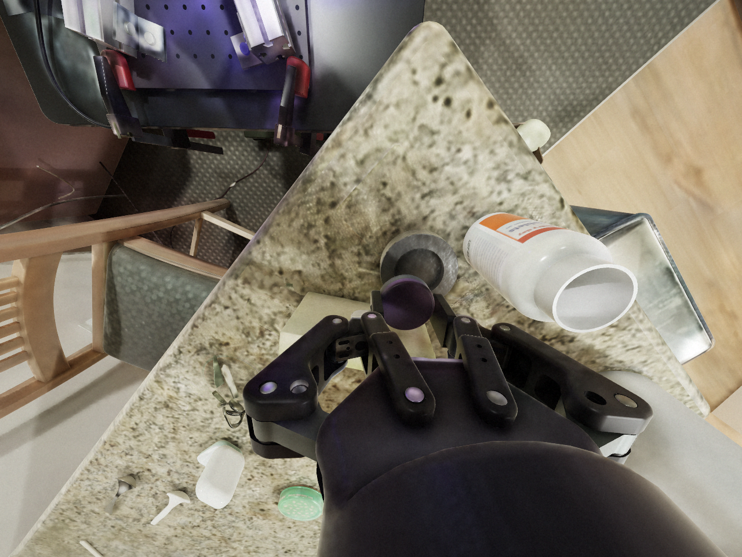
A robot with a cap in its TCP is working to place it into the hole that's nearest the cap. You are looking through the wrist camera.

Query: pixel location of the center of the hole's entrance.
[418, 272]
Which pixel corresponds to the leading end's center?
[404, 298]
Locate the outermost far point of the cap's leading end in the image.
[410, 320]
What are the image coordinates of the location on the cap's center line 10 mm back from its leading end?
[406, 305]
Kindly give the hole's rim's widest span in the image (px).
51 px
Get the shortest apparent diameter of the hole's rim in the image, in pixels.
45 px
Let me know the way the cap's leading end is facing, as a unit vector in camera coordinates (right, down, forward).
[-0.03, -0.38, 0.93]
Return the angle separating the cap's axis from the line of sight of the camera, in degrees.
29°
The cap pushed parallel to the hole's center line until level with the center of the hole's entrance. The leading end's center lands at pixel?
[401, 284]
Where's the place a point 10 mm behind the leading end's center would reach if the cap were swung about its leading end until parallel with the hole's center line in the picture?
[405, 305]
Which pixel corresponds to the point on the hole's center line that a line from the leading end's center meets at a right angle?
[423, 285]
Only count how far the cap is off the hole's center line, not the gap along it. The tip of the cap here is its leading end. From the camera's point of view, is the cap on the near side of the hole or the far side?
The far side.
